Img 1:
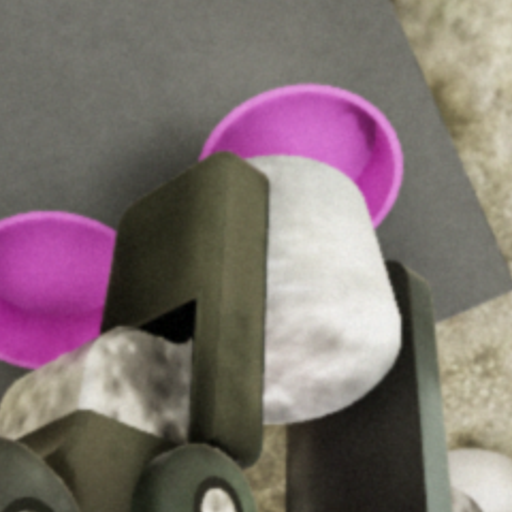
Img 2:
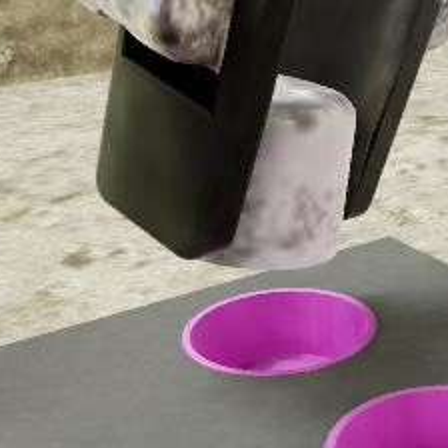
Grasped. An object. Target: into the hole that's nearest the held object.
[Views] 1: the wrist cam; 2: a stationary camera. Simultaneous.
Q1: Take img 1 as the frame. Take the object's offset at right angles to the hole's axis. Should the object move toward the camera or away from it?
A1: away

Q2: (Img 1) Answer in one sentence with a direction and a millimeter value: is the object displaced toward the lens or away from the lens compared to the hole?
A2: It is displaced 5 mm toward the lens.

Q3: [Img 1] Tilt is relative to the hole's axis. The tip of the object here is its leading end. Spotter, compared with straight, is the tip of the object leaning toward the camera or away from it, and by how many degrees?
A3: Toward the camera, 11°

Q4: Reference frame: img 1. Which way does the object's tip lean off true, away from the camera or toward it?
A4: Toward

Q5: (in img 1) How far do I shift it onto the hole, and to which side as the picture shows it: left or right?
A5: 7 mm to the right

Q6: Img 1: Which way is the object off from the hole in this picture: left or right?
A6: left

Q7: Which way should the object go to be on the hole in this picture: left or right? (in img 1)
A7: right
